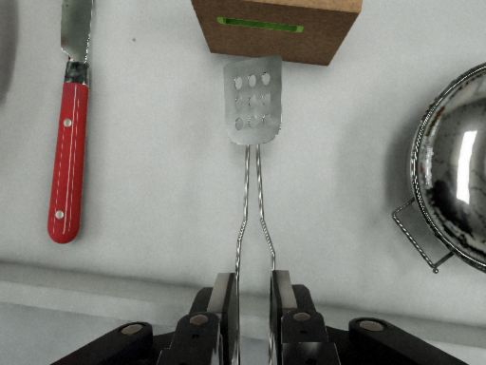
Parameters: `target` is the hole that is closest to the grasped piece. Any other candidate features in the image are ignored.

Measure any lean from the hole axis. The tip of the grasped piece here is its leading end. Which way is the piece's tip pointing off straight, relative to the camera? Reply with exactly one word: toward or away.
away
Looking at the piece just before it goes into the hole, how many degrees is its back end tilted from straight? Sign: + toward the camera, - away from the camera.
+6°
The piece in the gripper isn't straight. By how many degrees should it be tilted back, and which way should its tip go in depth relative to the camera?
6°, tip toward the camera
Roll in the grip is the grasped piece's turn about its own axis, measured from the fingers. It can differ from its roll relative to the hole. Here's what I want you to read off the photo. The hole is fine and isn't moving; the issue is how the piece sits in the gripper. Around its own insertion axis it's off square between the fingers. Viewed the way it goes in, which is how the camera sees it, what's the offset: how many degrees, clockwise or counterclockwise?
20 degrees counterclockwise
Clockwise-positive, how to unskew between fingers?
+20°
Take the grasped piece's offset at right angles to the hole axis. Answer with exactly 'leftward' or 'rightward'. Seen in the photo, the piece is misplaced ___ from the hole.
leftward
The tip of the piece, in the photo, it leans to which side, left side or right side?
left
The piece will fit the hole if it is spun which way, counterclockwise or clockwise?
clockwise
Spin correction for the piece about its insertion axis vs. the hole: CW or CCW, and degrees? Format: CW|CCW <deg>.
CW 21
